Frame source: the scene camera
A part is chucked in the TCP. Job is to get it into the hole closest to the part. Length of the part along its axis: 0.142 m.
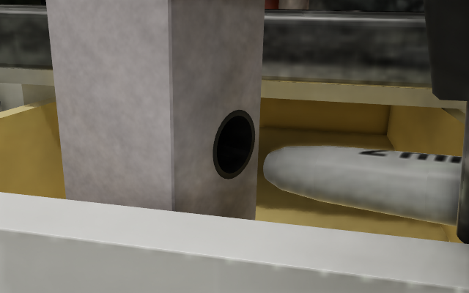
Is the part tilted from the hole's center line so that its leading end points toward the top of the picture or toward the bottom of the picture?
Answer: Down
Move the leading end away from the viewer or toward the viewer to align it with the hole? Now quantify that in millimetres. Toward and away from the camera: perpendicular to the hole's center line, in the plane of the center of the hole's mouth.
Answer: 7.8 mm toward
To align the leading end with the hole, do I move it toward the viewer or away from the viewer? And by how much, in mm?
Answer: 7.8 mm toward
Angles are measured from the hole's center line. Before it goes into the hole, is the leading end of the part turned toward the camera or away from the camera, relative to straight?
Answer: away
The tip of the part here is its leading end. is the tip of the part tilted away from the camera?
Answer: yes
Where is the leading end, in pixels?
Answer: (270, 166)
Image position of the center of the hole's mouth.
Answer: (235, 144)
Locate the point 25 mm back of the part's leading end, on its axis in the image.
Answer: (339, 175)
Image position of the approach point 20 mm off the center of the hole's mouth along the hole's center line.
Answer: (286, 156)
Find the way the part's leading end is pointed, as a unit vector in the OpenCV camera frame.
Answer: [-0.82, -0.09, 0.57]
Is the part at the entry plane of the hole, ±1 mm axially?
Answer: No
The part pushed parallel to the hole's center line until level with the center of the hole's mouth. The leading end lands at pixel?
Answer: (243, 159)
